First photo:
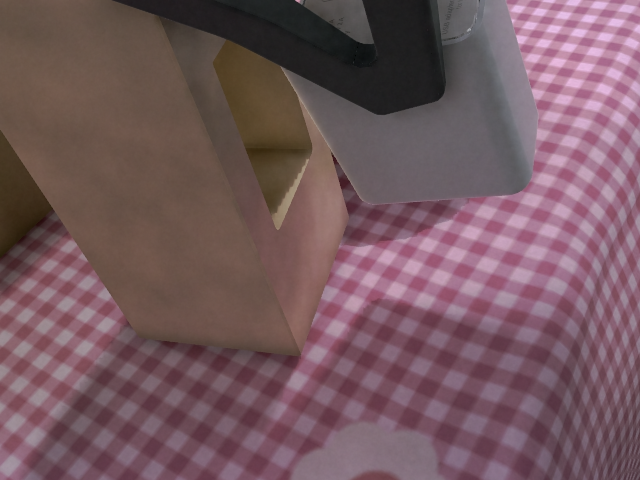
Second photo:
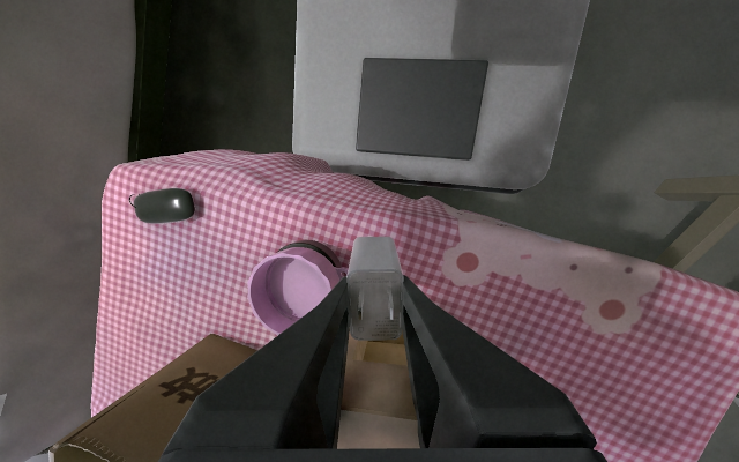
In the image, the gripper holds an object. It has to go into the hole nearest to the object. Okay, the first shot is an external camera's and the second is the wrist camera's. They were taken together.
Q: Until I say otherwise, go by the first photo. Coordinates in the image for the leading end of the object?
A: x=332, y=103
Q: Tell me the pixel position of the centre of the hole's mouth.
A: x=270, y=112
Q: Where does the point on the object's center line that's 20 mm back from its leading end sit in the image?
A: x=417, y=91
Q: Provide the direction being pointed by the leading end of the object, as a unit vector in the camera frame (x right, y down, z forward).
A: [-0.89, 0.04, 0.46]
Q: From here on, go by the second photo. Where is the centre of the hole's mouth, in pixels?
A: x=385, y=333
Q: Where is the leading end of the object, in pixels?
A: x=375, y=311
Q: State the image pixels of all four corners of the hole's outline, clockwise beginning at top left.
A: x=367, y=311, x=409, y=314, x=411, y=366, x=352, y=359
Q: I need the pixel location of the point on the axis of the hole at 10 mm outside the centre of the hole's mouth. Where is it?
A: x=385, y=317
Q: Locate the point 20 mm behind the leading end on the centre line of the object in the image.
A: x=374, y=282
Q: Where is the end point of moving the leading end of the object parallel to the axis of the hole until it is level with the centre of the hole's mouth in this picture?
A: x=375, y=330
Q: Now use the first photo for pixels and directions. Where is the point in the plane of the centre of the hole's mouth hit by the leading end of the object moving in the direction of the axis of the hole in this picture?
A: x=281, y=103
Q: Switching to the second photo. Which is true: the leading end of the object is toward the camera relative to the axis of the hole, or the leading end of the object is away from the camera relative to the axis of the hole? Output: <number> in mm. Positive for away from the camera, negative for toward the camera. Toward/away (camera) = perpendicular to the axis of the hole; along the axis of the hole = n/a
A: 2.8
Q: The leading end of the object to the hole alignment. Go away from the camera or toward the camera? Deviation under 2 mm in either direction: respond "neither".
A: toward
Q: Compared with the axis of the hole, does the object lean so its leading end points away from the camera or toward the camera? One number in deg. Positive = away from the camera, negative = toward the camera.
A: 9
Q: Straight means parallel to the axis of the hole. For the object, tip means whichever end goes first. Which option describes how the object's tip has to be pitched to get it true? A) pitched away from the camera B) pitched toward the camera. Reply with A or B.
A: B
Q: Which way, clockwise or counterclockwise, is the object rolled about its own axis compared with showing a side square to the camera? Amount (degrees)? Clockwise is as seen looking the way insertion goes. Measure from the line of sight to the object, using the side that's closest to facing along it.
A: 0 degrees
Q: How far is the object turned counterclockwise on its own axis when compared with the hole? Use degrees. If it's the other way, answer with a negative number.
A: 8
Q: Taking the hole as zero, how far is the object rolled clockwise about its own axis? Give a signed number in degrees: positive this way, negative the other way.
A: -8
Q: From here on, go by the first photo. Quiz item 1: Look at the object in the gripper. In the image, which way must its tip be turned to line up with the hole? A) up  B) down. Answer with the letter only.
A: A
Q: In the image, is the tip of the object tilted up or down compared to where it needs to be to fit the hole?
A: down
